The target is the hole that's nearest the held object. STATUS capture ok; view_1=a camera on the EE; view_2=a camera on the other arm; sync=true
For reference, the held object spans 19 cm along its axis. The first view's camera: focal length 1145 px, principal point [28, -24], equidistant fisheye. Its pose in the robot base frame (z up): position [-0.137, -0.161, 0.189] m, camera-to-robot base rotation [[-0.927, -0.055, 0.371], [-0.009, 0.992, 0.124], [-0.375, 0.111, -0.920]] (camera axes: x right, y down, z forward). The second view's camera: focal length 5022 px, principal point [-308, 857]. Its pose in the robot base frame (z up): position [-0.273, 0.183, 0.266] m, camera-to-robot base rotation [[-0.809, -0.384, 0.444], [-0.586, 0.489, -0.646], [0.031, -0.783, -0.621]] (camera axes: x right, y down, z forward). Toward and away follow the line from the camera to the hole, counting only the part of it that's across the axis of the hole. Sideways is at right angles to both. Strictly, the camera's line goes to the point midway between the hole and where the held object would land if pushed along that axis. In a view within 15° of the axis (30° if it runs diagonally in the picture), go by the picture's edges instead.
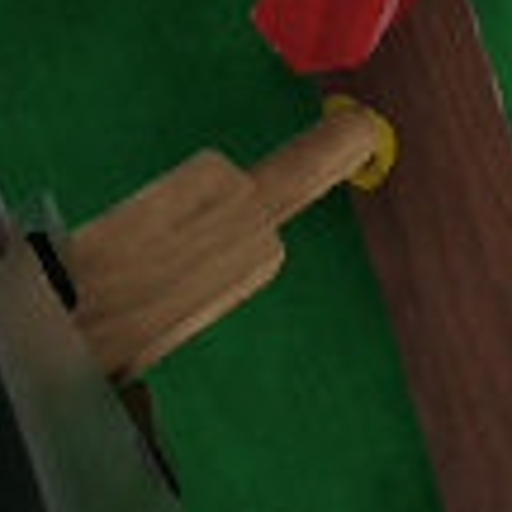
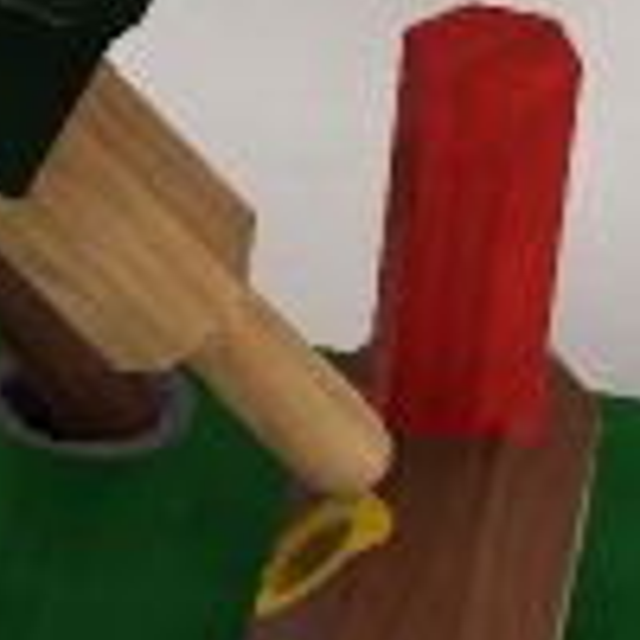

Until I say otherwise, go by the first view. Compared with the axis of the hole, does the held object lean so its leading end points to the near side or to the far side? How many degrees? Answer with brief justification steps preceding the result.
If it were straight, the held object would be seen about 57° from end-on
It's seen about 57° from end-on
Its rear end leans 57 - 57 = 0°
=> 0 degrees
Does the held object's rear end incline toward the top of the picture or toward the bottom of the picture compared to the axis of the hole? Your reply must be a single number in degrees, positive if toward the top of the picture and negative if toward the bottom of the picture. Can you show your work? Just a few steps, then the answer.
Leading end at [364, 125]
30 mm back along its center line: [190, 246]
If it were straight, that would be at [172, 215]
The difference has a component of 35.9 px toward the bottom of the picture
At about 8.28 px/mm, that's 35.9 / 8.28 = 4.3 mm
Its rear end leans asin(4.3 / 30) = 8° that way, so its leading end points toward the top of the picture
=> -8
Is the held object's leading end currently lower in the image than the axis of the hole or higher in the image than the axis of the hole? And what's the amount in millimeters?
higher, 1.3 mm
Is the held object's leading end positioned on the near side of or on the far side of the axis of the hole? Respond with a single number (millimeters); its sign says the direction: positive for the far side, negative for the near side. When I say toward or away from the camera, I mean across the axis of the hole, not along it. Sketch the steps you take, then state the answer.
The first view: leading end at [364, 125], hole at [353, 141]
The second view: leading end at [364, 472], hole at [310, 551]
Let g be the gap along the axis, d the offset away from the first view's camera, and s the offset downward in the first view
s ≈ -1.3 mm
In the first view it looks -2.2 mm out along the axis: 0.85 g + 0.53 d = -2.2
In the second view it looks 7.5 mm across the axis (right is positive): -0.96 d - 0.27 s = 7.5
Solving: g = 2.1 mm, d = -7.4 mm
=> -7.4
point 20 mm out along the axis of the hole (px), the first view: [234, 197]
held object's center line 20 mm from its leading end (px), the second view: [206, 311]
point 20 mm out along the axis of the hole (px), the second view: [146, 380]
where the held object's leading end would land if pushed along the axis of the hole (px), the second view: [380, 489]
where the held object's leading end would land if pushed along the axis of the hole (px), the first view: [375, 119]
